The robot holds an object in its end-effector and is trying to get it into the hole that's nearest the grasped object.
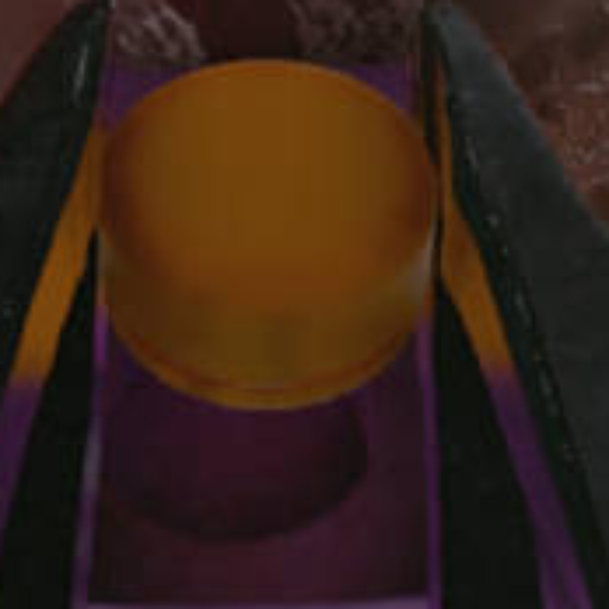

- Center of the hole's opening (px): (231, 418)
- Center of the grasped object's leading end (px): (264, 279)
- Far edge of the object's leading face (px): (263, 167)
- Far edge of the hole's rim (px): (232, 307)
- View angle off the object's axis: 35.6°
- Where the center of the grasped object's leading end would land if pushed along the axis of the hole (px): (261, 393)
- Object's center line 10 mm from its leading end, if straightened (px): (265, 219)
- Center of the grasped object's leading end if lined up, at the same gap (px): (229, 306)

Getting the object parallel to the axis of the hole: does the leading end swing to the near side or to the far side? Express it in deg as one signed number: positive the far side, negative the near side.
1.5

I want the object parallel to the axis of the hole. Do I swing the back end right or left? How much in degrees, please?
0.2° left

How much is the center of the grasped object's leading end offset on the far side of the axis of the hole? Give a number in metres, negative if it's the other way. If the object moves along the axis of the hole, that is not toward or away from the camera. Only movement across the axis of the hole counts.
0.0033
